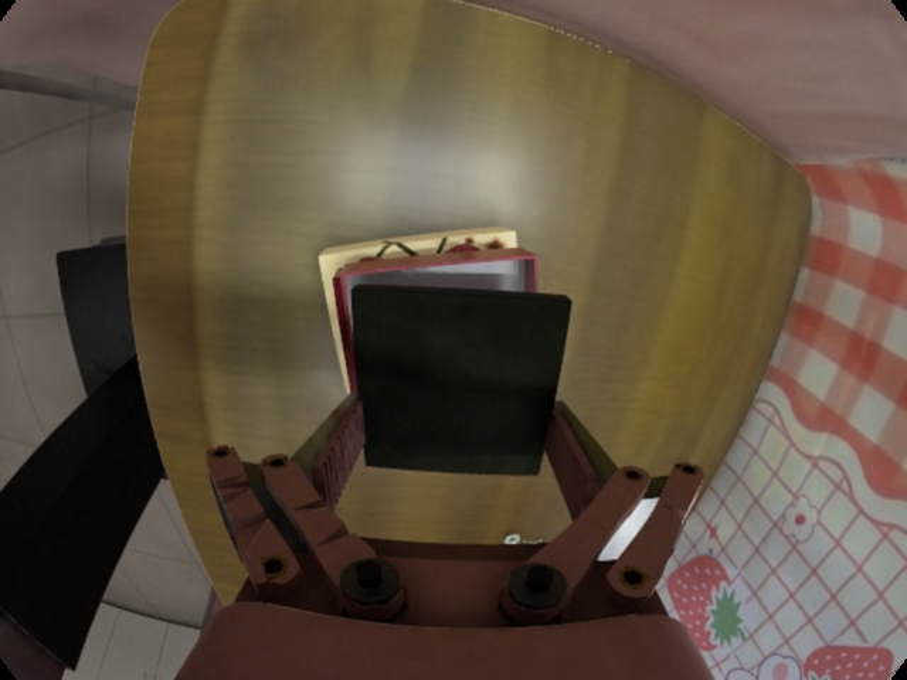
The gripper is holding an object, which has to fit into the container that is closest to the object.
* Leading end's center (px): (456, 386)
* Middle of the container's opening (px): (448, 358)
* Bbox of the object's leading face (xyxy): [356, 283, 567, 464]
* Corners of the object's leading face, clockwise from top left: (356, 283), (567, 294), (536, 464), (368, 455)
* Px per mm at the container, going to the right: 2.3
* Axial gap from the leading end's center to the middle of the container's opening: 18.5 mm
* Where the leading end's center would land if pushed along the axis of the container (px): (449, 365)
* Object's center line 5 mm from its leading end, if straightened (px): (459, 392)

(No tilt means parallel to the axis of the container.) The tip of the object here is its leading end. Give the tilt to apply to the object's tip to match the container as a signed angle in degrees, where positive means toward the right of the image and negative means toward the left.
-11.8°

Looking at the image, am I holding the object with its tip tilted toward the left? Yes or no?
No

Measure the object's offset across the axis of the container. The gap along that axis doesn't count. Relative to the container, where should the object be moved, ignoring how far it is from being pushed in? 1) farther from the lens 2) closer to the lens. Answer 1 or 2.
2

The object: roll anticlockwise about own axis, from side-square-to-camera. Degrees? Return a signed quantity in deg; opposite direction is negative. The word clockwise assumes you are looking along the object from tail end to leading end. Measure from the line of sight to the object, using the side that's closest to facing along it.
0.3

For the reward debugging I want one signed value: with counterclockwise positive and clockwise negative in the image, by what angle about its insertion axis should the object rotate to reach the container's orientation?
5.5°

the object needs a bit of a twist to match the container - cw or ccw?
ccw
